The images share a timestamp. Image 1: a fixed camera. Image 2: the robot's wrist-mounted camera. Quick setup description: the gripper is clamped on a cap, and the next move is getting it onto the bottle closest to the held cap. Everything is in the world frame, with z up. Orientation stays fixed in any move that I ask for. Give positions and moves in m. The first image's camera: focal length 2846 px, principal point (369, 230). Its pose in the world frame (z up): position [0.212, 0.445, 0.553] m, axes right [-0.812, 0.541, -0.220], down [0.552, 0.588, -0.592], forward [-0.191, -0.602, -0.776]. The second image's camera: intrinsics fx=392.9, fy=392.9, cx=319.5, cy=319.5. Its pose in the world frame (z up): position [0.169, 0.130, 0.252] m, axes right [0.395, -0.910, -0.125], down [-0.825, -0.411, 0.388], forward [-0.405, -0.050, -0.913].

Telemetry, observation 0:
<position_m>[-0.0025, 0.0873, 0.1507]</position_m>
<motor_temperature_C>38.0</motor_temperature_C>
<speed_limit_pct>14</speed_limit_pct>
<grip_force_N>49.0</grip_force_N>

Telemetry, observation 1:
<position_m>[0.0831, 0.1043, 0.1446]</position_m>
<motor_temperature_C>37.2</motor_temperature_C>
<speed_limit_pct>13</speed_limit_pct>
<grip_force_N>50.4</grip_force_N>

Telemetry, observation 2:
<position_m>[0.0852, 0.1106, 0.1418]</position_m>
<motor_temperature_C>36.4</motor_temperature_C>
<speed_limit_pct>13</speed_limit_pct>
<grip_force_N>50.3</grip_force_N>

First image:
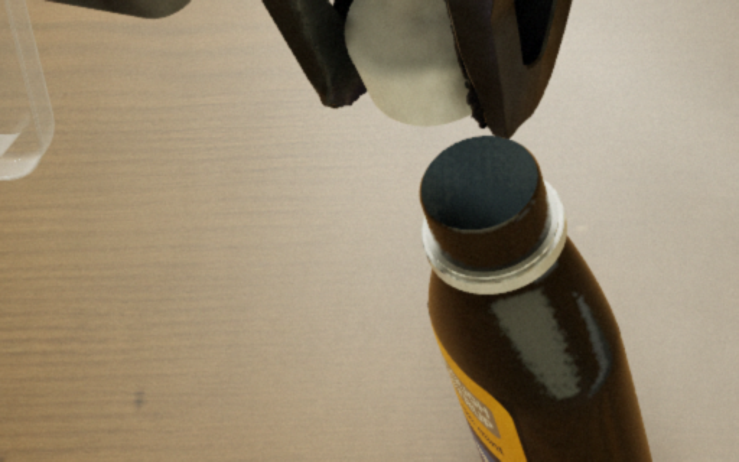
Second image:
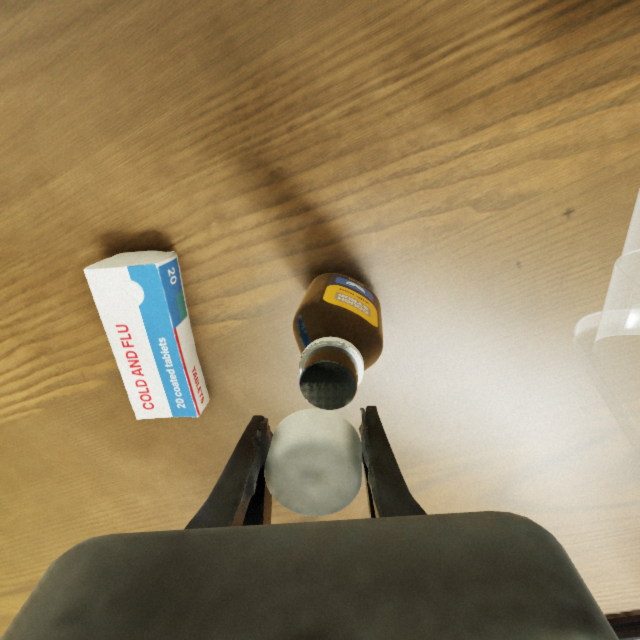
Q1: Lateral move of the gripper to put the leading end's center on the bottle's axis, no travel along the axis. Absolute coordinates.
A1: [0.0854, 0.1108, 0.1418]

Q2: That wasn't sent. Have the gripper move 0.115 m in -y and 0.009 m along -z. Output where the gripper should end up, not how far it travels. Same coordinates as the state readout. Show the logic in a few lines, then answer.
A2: Now at [0.0852, 0.1106, 0.1418]
Move by [0.0000, -0.1150, -0.0090]
x: 0.0852 + 0.0000 = 0.0852
y: 0.1106 - 0.1150 = -0.0044
z: 0.1418 - 0.0090 = 0.1328
Final answer: [0.0852, -0.0044, 0.1328]

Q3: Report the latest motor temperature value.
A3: 36.4 C

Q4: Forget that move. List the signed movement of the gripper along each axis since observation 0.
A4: [0.0877, 0.0233, -0.0089]
